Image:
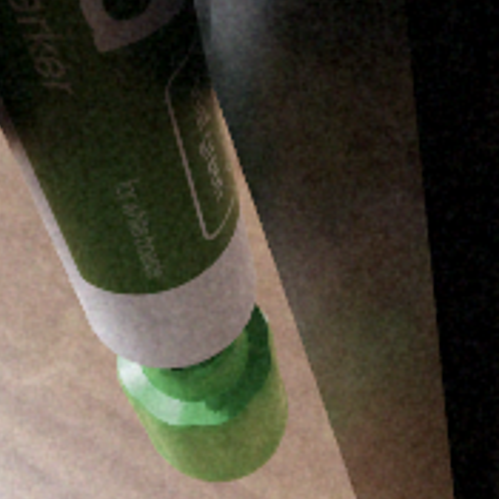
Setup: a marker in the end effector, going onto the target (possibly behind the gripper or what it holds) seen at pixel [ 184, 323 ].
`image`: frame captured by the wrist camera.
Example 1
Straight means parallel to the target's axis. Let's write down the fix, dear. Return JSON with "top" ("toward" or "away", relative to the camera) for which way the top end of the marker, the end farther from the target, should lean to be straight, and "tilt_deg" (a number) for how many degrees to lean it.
{"top": "toward", "tilt_deg": 8}
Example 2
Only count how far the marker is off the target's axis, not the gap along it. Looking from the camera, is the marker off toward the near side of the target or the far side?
Far side
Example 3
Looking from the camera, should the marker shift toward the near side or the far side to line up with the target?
Near side
